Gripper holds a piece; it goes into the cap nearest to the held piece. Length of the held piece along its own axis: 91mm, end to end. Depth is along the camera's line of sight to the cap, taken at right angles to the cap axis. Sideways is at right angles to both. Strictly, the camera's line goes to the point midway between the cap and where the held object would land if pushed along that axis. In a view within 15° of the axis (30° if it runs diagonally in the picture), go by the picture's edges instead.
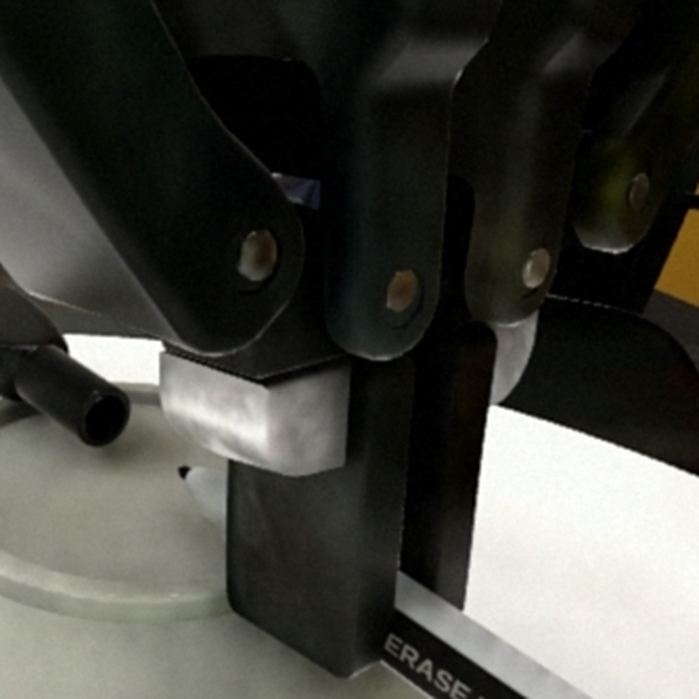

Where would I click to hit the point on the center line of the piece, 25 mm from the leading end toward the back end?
(298, 551)

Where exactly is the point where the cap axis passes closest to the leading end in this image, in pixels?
(167, 461)

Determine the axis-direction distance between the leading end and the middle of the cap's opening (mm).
15

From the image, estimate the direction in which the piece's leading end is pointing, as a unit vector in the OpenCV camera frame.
[-0.62, -0.44, 0.65]

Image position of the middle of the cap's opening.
(105, 418)

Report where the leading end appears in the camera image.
(177, 467)

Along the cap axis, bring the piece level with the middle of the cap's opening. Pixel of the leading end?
(115, 423)

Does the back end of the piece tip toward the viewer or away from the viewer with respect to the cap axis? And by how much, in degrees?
1° toward

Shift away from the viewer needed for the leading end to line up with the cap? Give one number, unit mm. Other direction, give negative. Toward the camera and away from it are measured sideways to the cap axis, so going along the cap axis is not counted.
-3

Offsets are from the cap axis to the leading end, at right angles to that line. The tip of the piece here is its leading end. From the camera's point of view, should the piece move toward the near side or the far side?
Toward the near side.

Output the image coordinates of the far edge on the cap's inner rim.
(119, 427)

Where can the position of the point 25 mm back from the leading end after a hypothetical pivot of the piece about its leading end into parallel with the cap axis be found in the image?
(299, 551)
